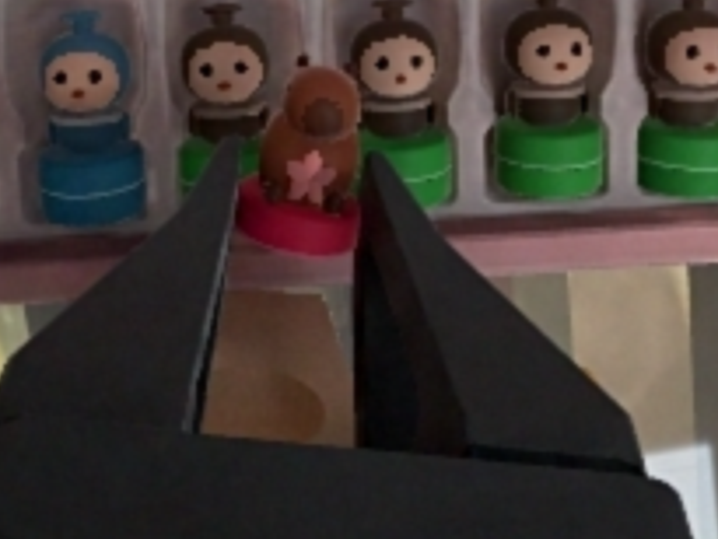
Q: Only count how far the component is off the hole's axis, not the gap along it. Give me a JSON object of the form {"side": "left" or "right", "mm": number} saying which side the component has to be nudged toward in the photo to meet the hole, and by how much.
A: {"side": "left", "mm": 3}
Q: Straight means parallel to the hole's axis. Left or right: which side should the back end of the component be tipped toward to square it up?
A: Left
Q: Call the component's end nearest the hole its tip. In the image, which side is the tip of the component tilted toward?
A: Left
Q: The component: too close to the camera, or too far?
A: Too close
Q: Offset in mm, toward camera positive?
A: 2 mm
